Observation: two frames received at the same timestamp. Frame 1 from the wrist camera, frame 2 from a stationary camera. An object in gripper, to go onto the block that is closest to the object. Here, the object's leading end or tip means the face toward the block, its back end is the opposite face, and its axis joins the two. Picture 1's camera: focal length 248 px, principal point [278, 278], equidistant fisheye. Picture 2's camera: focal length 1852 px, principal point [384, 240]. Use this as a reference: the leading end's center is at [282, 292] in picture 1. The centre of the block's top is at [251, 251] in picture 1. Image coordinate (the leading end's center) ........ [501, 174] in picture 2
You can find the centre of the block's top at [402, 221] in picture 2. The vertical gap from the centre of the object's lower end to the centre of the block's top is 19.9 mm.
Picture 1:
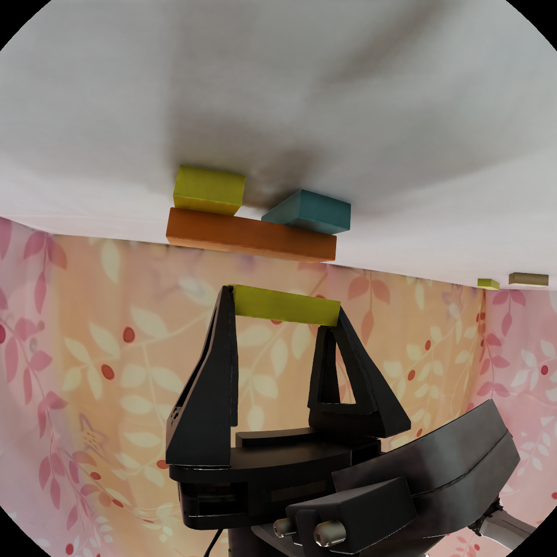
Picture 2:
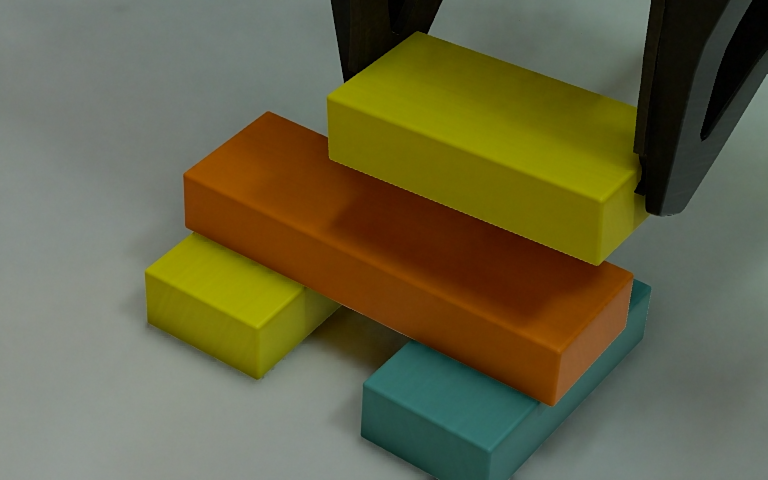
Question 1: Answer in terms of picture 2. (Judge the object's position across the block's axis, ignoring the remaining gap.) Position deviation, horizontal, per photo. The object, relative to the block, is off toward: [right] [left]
Right
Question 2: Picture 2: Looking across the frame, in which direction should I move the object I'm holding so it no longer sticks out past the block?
To the left.
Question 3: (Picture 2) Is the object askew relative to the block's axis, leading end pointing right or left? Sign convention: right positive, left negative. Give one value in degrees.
3.4
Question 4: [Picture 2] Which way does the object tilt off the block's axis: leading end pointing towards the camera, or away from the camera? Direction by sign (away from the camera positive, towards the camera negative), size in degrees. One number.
-2.2
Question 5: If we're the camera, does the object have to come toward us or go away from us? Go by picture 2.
away from us
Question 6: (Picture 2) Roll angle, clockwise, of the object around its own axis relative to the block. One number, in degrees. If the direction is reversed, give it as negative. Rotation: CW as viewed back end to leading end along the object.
1.3
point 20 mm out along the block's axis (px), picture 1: [247, 288]
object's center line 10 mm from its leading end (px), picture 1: [280, 309]
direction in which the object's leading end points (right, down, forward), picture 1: [0.16, -0.99, 0.06]
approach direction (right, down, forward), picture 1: [0.10, -0.99, 0.03]
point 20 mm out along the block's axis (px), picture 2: [407, 139]
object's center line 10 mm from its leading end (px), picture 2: [502, 128]
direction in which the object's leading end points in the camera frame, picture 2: [0.02, 0.80, 0.60]
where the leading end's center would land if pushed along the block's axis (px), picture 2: [493, 256]
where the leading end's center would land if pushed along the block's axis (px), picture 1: [286, 256]
